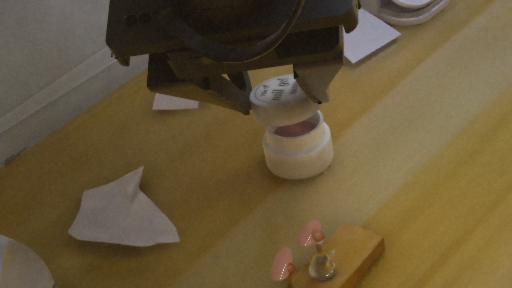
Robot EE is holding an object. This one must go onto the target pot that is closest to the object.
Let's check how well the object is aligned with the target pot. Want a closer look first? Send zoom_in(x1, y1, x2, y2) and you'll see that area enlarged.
zoom_in(230, 60, 360, 190)
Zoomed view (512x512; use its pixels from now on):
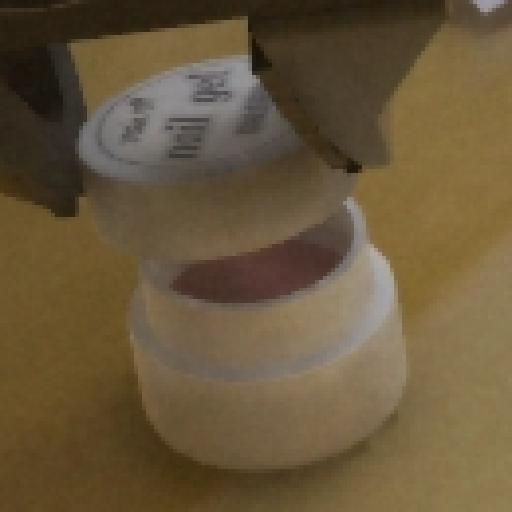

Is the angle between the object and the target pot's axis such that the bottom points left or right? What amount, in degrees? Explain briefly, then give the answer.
Bottom at (226, 195)
10 mm back along its center line: (209, 123)
If it were straight, that would be at (214, 128)
The difference has a component of 4.4 px left
At about 8.2 px/mm, that's 4.4 / 8.2 = 0.5 mm
Its top leans asin(0.5 / 10) = 3° that way, so its bottom points right
So: right, 3°

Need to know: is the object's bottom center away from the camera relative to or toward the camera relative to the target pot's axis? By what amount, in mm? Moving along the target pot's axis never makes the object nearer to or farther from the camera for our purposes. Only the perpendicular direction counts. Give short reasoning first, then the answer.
Bottom at (226, 195), target pot at (251, 240)
Gap along the axis ≈ 8.3 mm
Pushed straight on, it lands at (235, 249)
Its miss has a component of 5.8 px toward the camera
Scale that way ≈ 4.67 px/mm
Offset = 5.8 / 4.67 = 1.2 mm
So: toward, 1.2 mm

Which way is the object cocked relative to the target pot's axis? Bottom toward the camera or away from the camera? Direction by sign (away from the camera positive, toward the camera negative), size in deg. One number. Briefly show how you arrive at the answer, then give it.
Bottom at (226, 195)
10 mm back along its center line: (209, 123)
If it were straight, that would be at (214, 128)
The difference has a component of 6.8 px away from the camera
At about 4.58 px/mm, that's 6.8 / 4.58 = 1.5 mm
Its top leans asin(1.5 / 10) = 9° that way, so its bottom points toward the camera
So: -9
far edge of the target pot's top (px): (240, 175)
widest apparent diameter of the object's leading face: 272 px
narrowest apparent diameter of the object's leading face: 120 px
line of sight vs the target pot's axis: 54°
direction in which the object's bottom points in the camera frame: [0.21, 0.86, 0.46]
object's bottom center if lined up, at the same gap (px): (242, 186)
